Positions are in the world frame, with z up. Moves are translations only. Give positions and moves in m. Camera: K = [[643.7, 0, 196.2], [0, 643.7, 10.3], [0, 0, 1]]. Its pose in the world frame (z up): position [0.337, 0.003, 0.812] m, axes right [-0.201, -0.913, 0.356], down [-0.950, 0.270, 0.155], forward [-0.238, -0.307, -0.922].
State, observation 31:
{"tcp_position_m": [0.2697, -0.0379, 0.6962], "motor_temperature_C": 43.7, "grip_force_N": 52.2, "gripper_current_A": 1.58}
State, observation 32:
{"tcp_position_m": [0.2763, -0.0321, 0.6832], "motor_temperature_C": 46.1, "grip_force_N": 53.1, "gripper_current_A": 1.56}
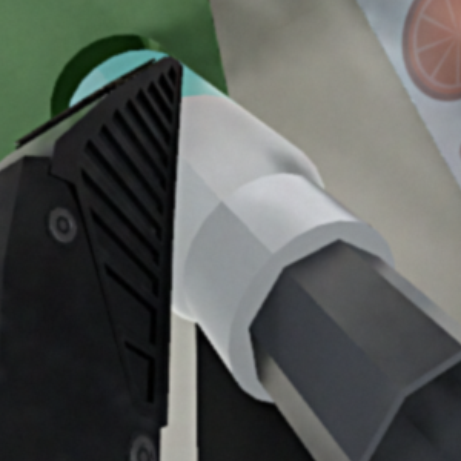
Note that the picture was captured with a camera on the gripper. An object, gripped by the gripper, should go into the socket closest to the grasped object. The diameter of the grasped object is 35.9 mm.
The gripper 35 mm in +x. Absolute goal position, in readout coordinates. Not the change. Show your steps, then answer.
Now at [0.2763, -0.0321, 0.6832]
Move by [0.0350, 0.0000, 0.0000]
x: 0.2763 + 0.0350 = 0.3113
y: -0.0321 + 0.0000 = -0.0321
z: 0.6832 + 0.0000 = 0.6832
Answer: [0.3113, -0.0321, 0.6832]

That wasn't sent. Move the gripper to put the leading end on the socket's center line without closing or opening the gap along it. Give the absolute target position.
[0.2782, -0.0311, 0.6832]

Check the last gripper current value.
1.56 A

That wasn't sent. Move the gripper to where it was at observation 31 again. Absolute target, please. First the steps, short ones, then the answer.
Now at [0.2763, -0.0321, 0.6832]
Move by [-0.0066, -0.0058, 0.0130]
x: 0.2763 - 0.0066 = 0.2697
y: -0.0321 - 0.0058 = -0.0379
z: 0.6832 + 0.0130 = 0.6962
Answer: [0.2697, -0.0379, 0.6962]
